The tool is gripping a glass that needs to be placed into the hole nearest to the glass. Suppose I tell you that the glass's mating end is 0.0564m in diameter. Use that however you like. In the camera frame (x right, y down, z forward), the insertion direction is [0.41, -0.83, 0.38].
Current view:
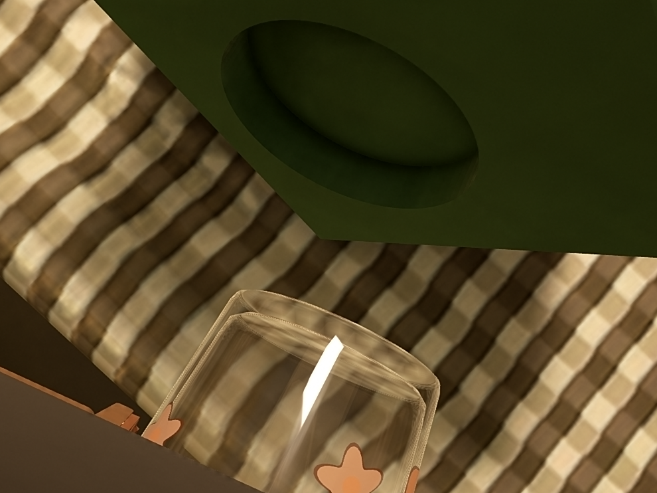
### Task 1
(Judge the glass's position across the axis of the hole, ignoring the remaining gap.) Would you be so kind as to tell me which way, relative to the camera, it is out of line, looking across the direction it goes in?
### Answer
Away from the camera
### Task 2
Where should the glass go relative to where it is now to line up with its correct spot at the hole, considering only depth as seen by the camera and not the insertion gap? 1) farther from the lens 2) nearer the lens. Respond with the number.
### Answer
2
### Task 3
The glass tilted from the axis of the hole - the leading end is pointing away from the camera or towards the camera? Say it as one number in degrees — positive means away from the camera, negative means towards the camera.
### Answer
-6
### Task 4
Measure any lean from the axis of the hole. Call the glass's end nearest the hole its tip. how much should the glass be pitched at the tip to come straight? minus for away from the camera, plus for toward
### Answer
-6°
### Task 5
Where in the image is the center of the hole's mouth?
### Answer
(344, 126)
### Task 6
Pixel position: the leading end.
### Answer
(337, 338)
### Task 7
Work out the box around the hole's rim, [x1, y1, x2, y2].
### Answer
[220, 20, 477, 208]
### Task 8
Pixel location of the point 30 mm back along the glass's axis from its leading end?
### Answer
(284, 457)
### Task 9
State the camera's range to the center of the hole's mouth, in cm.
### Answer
16.0 cm
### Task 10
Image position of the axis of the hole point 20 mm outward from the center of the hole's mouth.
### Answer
(306, 201)
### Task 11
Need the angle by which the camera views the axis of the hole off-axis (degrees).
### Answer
58°
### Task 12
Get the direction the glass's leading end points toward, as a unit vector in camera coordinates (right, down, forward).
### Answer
[0.41, -0.87, 0.28]
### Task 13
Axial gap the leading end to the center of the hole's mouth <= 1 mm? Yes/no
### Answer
No
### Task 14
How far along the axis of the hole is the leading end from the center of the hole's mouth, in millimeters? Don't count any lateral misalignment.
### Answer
33.9 mm
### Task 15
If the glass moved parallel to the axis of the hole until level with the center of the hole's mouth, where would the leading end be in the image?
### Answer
(389, 223)
